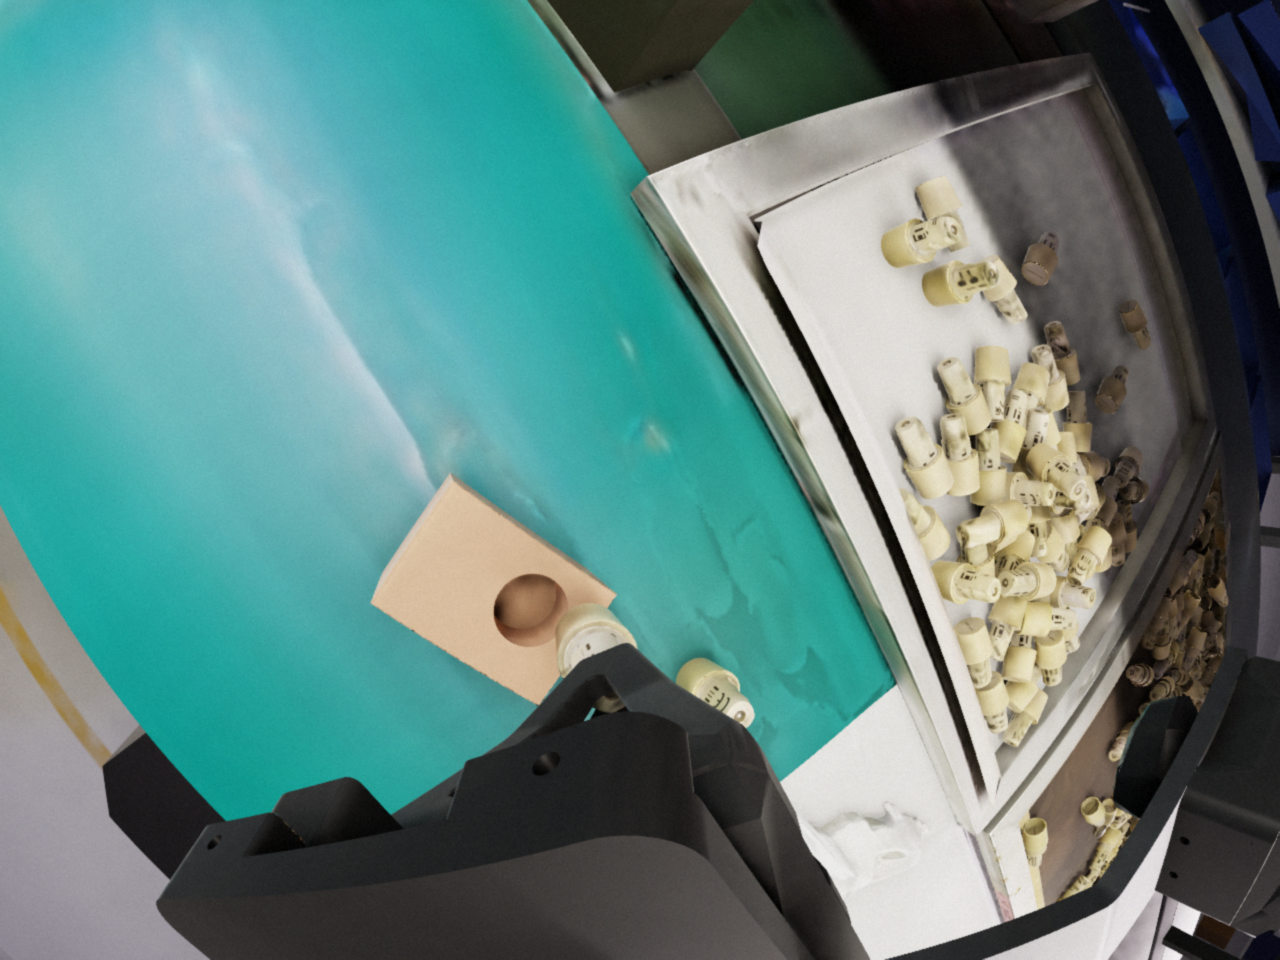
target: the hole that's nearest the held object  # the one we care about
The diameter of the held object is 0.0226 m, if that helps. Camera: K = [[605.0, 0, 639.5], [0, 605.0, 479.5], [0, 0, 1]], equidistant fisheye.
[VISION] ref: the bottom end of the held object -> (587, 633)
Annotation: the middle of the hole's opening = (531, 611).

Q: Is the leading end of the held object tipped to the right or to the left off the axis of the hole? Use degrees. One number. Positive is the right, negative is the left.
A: 6
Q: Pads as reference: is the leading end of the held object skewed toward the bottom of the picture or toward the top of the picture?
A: Down
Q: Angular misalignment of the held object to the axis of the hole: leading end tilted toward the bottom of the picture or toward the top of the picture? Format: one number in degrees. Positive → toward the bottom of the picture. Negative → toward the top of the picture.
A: -2
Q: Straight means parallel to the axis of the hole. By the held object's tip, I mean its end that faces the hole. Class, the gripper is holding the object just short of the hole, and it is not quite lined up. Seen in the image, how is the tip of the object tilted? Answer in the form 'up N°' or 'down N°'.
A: up 2°
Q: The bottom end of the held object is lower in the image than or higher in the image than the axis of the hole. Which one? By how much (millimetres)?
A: 5.5 mm lower
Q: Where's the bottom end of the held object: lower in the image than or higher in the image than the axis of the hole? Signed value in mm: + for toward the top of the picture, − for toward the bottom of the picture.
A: -5.5
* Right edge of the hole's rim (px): (568, 608)
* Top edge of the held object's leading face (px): (587, 602)
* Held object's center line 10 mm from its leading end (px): (592, 645)
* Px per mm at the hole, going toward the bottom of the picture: 3.1
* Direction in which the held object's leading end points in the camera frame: [-0.23, -0.11, 0.97]
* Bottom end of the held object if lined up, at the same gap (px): (536, 620)
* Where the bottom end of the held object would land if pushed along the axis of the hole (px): (579, 623)
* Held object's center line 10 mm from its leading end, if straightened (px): (596, 644)
